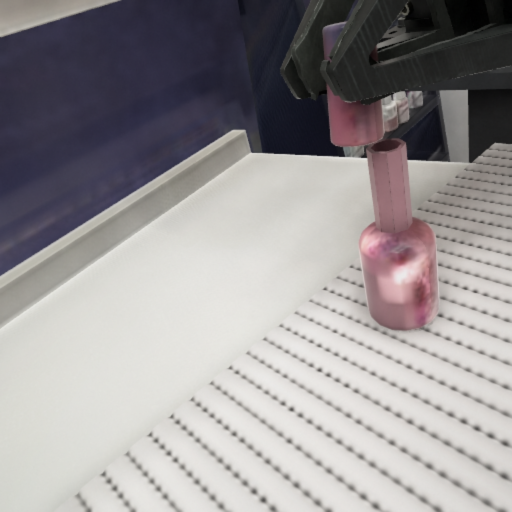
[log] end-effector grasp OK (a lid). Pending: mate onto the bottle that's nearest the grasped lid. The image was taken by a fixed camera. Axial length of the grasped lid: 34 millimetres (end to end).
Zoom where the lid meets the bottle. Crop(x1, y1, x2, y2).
crop(280, 70, 420, 210)
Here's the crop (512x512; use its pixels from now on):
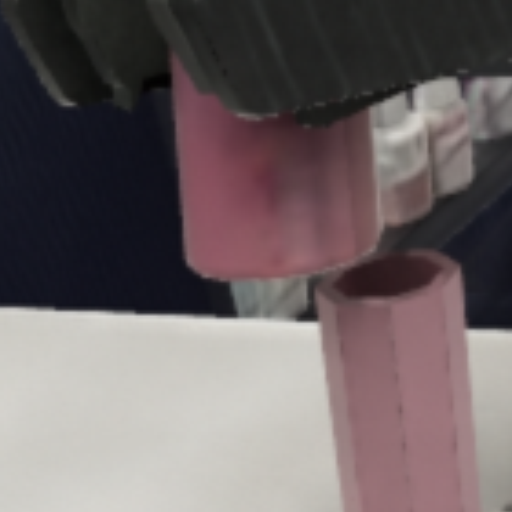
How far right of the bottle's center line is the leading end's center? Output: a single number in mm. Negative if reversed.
-8.3
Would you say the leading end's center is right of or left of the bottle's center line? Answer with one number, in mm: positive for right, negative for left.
-8.3
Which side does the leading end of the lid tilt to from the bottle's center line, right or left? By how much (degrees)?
left, 3°
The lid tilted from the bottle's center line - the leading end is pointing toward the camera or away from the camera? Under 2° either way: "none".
toward
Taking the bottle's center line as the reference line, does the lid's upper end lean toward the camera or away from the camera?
away
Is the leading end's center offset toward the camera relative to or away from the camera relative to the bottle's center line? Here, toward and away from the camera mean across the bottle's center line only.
toward
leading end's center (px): (284, 257)
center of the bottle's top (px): (386, 277)
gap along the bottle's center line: 5.5 mm
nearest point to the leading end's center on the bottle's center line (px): (380, 217)
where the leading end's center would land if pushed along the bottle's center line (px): (292, 316)
